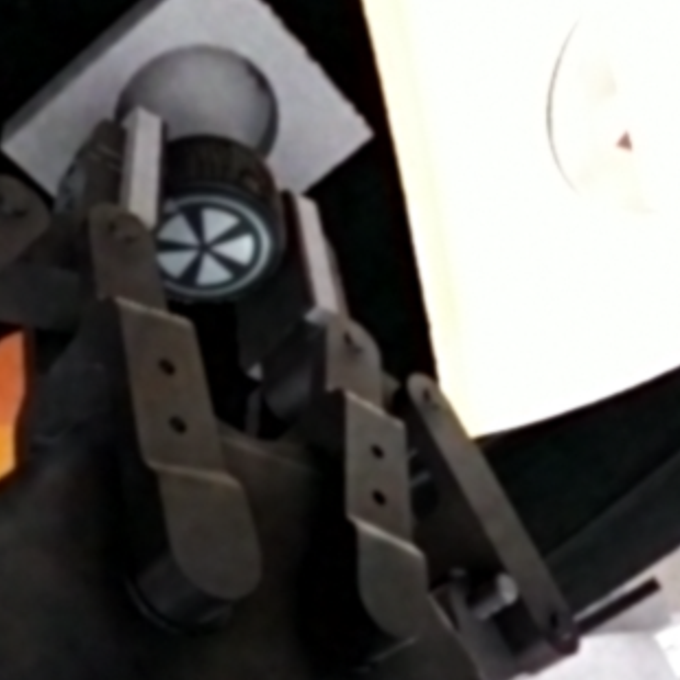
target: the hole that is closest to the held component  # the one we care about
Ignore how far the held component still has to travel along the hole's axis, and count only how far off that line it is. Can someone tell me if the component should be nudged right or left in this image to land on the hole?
It should be nudged right.
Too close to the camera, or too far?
Too far.
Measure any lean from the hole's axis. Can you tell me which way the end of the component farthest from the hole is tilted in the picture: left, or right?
Left
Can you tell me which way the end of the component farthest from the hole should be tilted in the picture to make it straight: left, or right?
Right
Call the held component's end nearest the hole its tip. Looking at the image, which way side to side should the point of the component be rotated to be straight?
Left
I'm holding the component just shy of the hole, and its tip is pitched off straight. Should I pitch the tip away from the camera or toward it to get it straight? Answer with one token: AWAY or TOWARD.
AWAY
